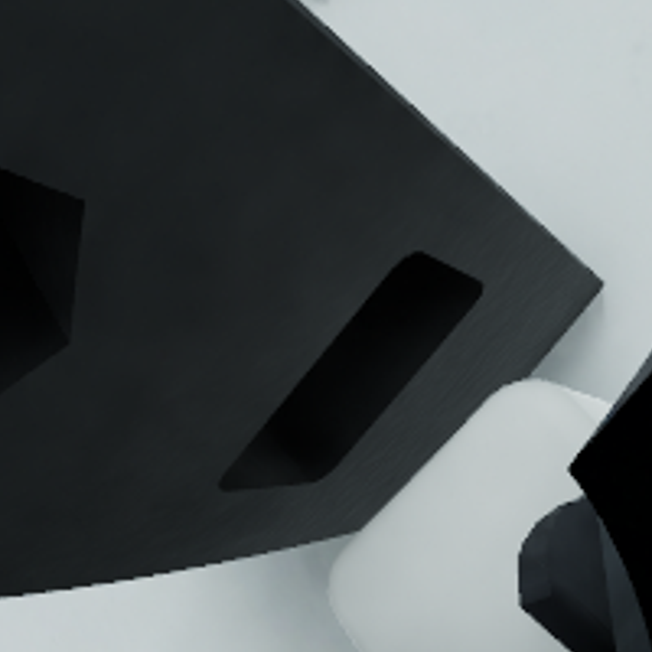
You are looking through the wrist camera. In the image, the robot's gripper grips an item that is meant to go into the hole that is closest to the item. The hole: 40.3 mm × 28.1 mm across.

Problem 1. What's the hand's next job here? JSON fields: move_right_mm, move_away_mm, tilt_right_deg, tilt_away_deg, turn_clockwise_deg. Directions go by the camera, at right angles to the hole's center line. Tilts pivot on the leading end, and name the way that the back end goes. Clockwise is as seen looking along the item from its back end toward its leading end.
{"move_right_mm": -0.7, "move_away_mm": -0.8, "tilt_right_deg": 6, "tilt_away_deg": 9, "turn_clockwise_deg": 1}
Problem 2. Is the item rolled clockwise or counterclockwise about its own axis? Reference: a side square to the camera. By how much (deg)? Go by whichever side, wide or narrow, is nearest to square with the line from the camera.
Counterclockwise, 20.6°
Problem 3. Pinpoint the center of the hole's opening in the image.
[358, 384]
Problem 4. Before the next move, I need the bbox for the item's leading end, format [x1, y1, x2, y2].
[313, 366, 587, 567]
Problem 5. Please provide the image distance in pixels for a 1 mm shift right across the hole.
7.5
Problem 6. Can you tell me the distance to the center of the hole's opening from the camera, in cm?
10.2 cm
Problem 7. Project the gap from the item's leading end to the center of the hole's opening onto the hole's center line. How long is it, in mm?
18.5 mm
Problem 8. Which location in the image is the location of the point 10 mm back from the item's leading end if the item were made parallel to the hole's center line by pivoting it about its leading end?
[517, 534]
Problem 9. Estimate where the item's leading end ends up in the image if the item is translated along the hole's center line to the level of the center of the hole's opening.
[364, 382]
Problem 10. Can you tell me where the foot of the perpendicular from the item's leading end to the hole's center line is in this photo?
[455, 483]
